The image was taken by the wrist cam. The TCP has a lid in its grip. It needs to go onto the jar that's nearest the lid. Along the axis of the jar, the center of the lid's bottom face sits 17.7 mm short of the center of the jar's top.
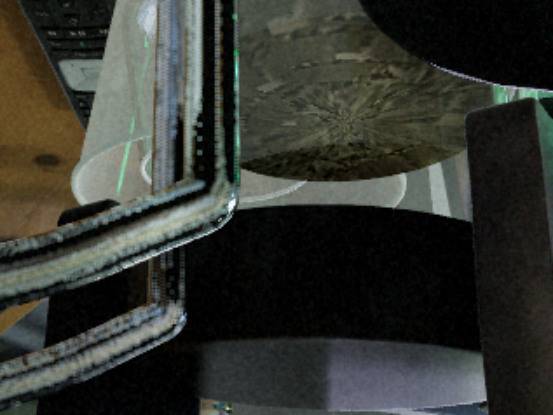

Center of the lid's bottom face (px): [330, 269]
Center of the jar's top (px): [344, 122]
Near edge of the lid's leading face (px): [323, 202]
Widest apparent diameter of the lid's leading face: 401 px
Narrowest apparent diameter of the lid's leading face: 113 px
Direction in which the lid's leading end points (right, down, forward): [0.03, -0.90, 0.44]
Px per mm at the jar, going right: 8.2
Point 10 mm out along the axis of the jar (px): [349, 199]
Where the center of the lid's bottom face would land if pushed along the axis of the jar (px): [322, 130]
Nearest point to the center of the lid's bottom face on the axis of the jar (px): [353, 263]
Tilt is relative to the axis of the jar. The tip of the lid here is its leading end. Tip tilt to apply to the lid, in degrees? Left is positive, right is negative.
+3°
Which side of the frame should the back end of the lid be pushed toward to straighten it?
Right
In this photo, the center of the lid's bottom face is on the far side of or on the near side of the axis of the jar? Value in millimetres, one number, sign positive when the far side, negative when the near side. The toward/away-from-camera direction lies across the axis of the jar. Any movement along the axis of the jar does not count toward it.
+1.7
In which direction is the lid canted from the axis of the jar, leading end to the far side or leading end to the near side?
Near side
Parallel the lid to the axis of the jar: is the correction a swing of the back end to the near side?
Yes
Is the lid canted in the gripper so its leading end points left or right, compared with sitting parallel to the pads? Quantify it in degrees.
Right, 4 degrees
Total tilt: 4 degrees
